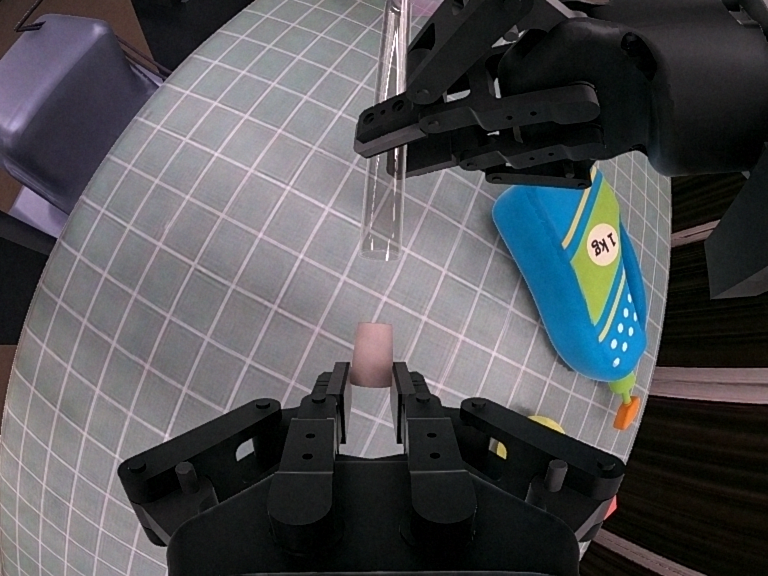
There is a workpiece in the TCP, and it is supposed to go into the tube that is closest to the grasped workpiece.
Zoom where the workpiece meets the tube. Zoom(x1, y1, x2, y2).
zoom(280, 170, 520, 410)
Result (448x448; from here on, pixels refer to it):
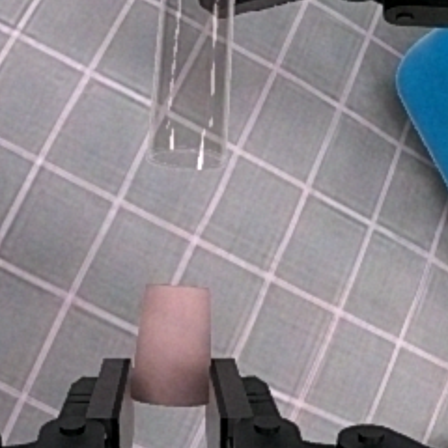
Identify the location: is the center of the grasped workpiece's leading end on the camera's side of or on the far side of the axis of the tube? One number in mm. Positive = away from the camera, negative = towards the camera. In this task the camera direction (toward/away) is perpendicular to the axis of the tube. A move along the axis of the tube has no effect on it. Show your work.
Leading end at (177, 285), tube at (186, 162)
Gap along the axis ≈ 29.2 mm
Pushed straight in, it lands at (185, 166)
Its miss has a component of 4.3 px away from the camera
Scale that way ≈ 1.01 px/mm
Offset = 4.3 / 1.01 = 4.3 mm
=> 4.3
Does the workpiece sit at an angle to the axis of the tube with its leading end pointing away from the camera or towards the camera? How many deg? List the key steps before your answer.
If it were straight, the workpiece would be seen about 87° from end-on
It's seen about 89° from end-on
Its back end leans 89 - 87 = 2° away from the camera, so its leading end points towards the camera
=> 2° towards
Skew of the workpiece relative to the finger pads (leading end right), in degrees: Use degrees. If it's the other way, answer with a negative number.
4
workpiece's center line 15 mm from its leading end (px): (173, 348)
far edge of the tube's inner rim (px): (185, 170)
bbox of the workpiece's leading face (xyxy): [145, 283, 210, 287]
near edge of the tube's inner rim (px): (186, 153)
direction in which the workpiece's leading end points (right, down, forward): [0.06, -0.99, 0.12]
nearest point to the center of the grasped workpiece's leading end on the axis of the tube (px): (178, 284)
